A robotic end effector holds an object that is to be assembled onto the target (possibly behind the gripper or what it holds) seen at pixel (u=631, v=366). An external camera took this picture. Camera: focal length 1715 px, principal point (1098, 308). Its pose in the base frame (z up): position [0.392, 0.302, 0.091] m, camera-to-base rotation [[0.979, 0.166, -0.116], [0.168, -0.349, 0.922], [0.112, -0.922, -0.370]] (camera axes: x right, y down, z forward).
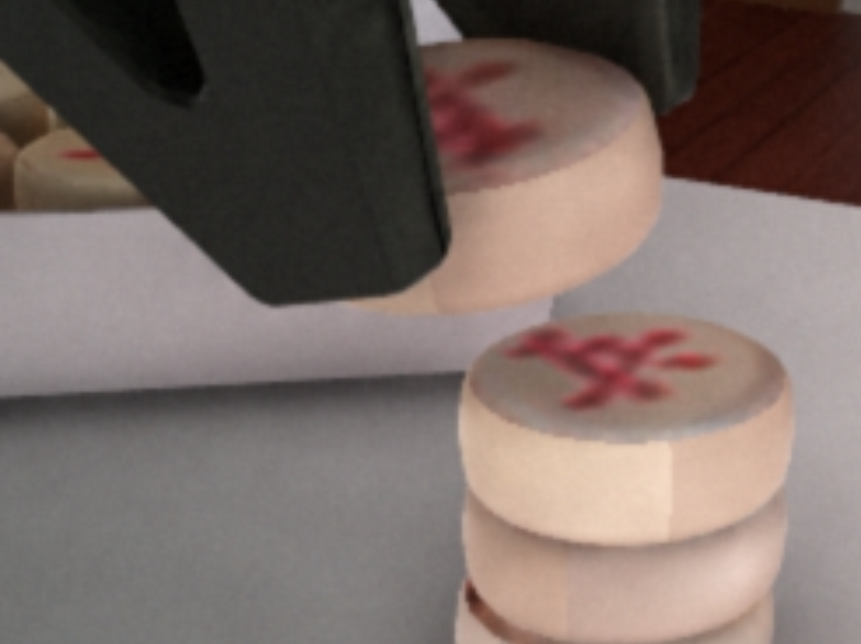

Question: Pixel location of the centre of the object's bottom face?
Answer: (478, 230)
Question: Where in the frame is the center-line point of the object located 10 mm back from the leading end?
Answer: (454, 104)
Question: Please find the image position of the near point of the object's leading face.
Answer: (475, 324)
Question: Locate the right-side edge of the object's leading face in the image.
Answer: (663, 212)
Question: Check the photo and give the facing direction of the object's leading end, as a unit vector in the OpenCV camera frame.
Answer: [-0.02, 0.85, 0.53]
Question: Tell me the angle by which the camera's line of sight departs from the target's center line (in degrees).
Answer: 65.4°
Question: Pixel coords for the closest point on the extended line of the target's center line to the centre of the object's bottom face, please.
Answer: (633, 191)
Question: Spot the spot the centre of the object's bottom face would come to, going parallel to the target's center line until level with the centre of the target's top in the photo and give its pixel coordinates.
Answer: (482, 419)
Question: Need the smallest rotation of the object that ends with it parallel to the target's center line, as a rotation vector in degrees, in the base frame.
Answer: [-11, 3, 0]
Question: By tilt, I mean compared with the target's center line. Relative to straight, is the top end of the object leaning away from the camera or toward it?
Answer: It leans 8.2 degrees toward the camera.
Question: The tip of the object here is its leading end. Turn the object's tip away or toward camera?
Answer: toward
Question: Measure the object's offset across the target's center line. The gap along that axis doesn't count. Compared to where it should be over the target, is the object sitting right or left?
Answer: left
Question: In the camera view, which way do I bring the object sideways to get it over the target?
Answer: To the right
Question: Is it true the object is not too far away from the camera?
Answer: Yes
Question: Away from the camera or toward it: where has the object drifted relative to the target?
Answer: Toward it
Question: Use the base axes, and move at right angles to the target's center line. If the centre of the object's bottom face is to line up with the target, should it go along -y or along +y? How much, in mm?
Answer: +y, 13.1 mm
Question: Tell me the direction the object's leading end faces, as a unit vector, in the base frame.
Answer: [0.06, 0.19, -0.98]
